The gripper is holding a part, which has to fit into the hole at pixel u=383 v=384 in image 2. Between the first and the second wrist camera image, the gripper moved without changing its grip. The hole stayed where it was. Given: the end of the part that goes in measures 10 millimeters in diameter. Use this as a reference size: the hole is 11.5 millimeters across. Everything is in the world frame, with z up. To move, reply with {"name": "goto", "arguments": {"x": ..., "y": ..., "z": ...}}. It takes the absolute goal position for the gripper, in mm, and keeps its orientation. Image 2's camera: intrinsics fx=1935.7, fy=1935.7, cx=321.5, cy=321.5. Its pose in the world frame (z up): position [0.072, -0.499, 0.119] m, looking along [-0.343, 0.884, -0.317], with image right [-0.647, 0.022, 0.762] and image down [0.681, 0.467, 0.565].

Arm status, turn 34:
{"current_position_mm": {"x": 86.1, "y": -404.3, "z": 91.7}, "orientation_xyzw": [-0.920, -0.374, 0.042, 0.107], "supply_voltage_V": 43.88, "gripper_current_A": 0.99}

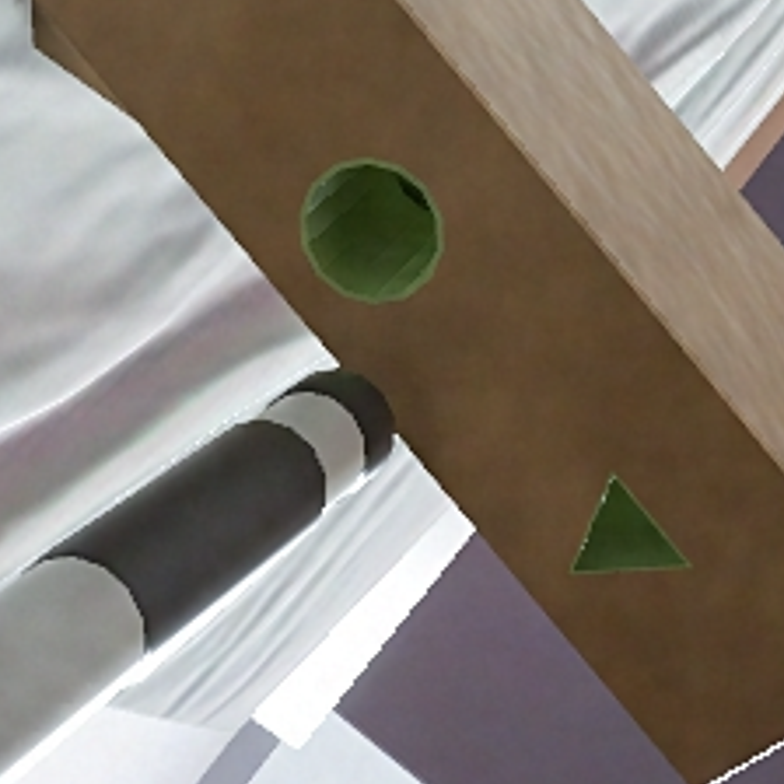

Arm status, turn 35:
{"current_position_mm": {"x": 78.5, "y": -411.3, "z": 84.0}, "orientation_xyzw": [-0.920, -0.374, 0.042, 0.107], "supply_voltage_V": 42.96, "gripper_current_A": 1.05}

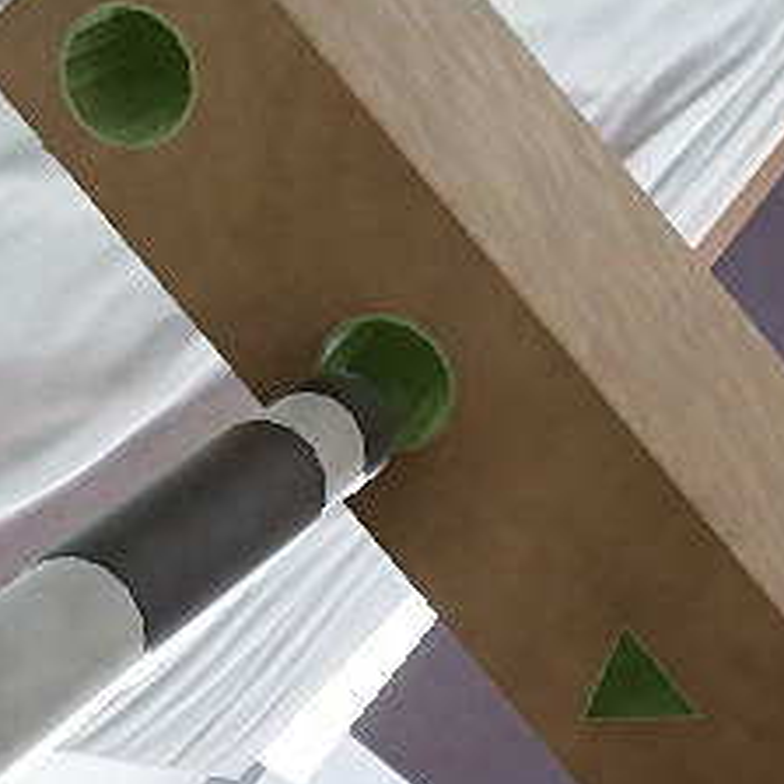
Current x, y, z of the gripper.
{"x": 78.5, "y": -411.3, "z": 84.0}
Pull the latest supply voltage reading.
42.96 V
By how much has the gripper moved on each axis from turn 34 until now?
{"x": -7.6, "y": -7.0, "z": -7.7}
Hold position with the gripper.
{"name": "goto", "arguments": {"x": 78.5, "y": -411.3, "z": 84.0}}
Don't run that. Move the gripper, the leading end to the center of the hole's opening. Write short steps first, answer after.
Now at {"x": 78.5, "y": -411.3, "z": 84.0}
Move by {"x": -4.7, "y": -0.6, "z": 0.5}
x: 78.5 - 4.7 = 73.8
y: -411.3 - 0.6 = -411.9
z: 84.0 + 0.5 = 84.5
So: {"name": "goto", "arguments": {"x": 73.8, "y": -411.9, "z": 84.5}}
